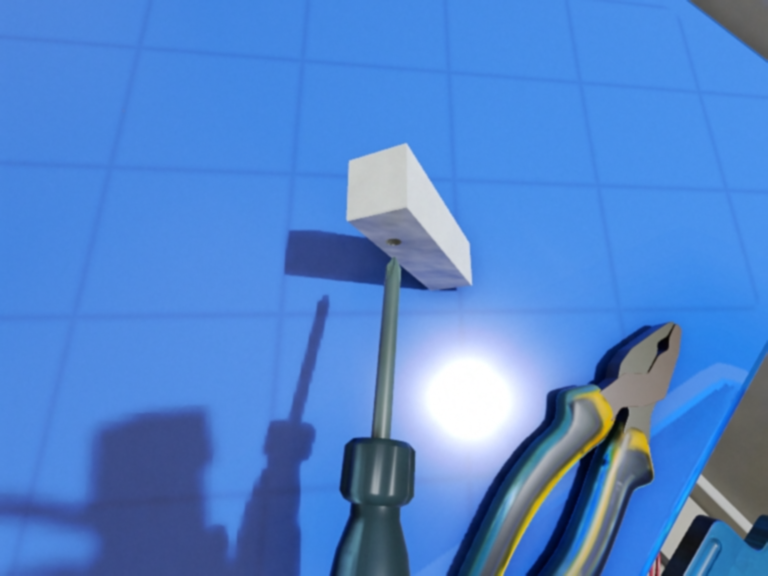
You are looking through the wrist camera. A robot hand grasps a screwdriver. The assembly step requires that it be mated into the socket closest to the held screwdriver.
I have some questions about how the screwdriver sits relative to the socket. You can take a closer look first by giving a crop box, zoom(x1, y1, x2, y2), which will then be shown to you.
zoom(330, 180, 470, 320)
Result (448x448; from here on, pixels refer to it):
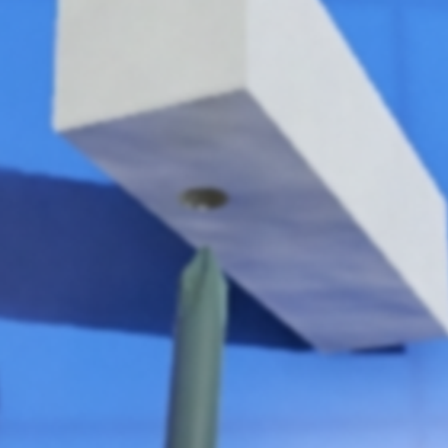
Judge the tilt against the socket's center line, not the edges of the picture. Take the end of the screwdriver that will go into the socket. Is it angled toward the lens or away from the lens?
Away from the lens
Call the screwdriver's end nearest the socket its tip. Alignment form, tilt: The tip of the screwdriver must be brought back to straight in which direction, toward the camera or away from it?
The tip must be brought back 11° toward the camera.
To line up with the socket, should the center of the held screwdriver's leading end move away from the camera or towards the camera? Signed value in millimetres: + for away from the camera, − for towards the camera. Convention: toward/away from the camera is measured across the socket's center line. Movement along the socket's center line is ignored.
6.3
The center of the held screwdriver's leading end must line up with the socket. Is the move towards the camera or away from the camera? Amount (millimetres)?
Away, 6.3 mm
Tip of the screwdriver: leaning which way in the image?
Right
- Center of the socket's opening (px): (203, 198)
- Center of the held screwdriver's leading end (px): (205, 249)
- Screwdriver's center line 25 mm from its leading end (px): (192, 429)
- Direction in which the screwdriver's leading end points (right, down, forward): [0.07, -0.87, 0.48]
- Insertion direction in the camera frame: [0.01, -0.95, 0.31]
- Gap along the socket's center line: 9.8 mm
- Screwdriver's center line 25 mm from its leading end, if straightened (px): (205, 444)
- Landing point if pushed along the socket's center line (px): (205, 178)
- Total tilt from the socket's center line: 12°
